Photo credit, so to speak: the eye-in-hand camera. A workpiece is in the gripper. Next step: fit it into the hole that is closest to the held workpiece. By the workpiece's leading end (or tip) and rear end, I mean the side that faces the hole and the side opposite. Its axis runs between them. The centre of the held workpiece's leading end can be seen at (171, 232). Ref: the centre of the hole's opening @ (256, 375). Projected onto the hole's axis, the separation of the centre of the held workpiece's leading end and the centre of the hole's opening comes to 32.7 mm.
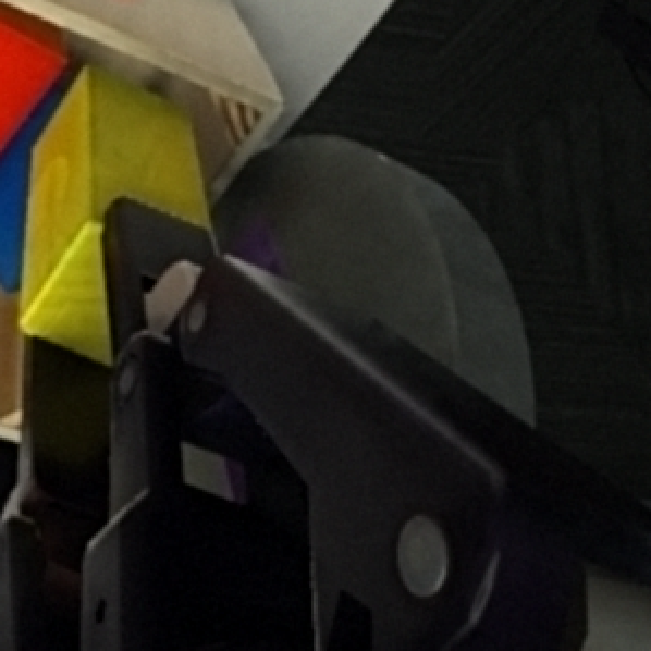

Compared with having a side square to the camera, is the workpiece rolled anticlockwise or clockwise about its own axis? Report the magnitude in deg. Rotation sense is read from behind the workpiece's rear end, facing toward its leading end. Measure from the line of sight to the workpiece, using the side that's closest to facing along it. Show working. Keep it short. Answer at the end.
Across its leading end, its midline runs from (138, 277) to (205, 184)
Square to the camera, that would run from (146, 297) to (195, 169)
So it's rolled about 34° clockwise
Answer: Clockwise, 34°

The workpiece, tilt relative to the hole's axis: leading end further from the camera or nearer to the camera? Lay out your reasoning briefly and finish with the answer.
Leading end at (171, 232)
20 mm back along its center line: (92, 195)
If it were straight, that would be at (94, 199)
The difference has a component of 4.3 px further from the camera
At about 1.93 px/mm, that's 4.3 / 1.93 = 2.2 mm
Its rear end leans asin(2.2 / 20) = 6° that way, so its leading end points nearer to the camera
Answer: Nearer

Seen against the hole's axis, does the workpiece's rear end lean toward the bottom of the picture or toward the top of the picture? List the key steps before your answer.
Leading end at (171, 232)
20 mm back along its center line: (92, 195)
If it were straight, that would be at (94, 199)
The difference has a component of 3.2 px toward the top of the picture
At about 4.8 px/mm, that's 3.2 / 4.8 = 0.7 mm
Its rear end leans asin(0.7 / 20) = 2° that way, so its leading end points toward the bottom of the picture
Answer: Up

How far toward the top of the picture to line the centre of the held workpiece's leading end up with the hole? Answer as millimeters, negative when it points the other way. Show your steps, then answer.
Leading end at (171, 232), hole at (256, 375)
Gap along the axis ≈ 32.7 mm
Pushed straight in, it lands at (287, 281)
Its miss has a component of 99.2 px toward the top of the picture
Scale that way ≈ 4.68 px/mm
Offset = 99.2 / 4.68 = 21.2 mm
Answer: -21.2
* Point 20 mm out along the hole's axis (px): (184, 347)
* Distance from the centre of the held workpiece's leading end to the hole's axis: 21.3 mm
